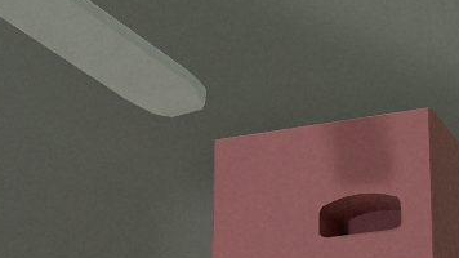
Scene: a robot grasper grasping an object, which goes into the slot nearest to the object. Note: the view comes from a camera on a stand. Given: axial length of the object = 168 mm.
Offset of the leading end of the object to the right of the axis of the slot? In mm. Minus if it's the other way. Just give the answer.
-7
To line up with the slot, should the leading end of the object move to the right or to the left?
right
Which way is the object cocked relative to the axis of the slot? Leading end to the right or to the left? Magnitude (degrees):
right, 11.5°
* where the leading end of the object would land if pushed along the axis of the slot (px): x=324, y=213
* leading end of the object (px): x=187, y=106
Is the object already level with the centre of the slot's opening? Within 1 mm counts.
no
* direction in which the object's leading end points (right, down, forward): [0.49, 0.38, 0.78]
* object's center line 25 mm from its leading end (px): x=70, y=27
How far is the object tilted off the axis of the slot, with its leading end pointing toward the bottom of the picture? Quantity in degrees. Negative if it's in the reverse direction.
5.7
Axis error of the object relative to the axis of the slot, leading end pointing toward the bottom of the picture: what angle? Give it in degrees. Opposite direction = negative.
5.7
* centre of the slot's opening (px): x=359, y=213
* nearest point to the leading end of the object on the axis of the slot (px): x=229, y=105
